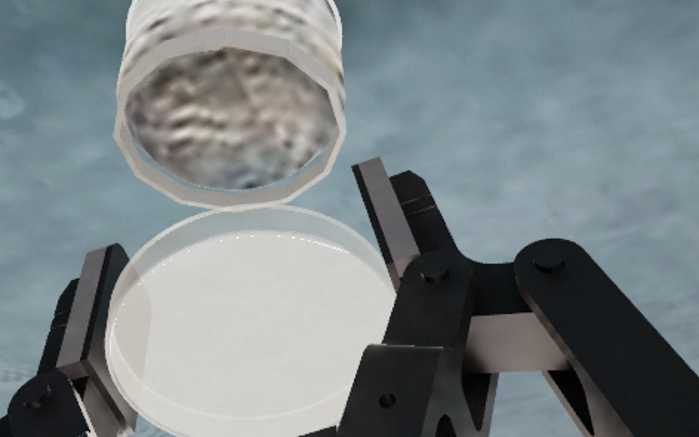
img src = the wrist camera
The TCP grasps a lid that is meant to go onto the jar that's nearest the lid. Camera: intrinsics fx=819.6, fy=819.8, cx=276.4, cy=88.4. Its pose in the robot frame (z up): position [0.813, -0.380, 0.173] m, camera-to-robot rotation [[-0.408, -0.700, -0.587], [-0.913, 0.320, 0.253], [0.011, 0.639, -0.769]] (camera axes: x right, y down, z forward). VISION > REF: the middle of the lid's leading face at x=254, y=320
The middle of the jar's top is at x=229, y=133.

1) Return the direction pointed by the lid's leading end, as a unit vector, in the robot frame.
[-0.15, 0.14, -0.98]
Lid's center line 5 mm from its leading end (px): x=255, y=338
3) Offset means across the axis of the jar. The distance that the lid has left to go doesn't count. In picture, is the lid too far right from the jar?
Yes
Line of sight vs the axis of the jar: 43 degrees
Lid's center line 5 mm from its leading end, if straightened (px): x=254, y=342
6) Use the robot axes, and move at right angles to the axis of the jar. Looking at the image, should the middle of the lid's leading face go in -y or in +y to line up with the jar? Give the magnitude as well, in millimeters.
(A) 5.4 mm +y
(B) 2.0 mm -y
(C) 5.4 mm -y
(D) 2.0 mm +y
B
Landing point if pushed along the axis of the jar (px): x=256, y=187
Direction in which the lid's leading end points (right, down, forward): [-0.08, -0.48, 0.88]
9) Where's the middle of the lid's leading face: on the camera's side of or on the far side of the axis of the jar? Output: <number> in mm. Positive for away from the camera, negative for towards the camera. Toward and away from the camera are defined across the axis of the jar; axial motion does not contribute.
+17.3
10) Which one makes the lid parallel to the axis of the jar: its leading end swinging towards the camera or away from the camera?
Towards
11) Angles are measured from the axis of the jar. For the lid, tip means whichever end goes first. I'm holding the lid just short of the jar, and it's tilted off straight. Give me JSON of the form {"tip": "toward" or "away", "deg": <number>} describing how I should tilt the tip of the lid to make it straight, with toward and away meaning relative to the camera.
{"tip": "toward", "deg": 11}
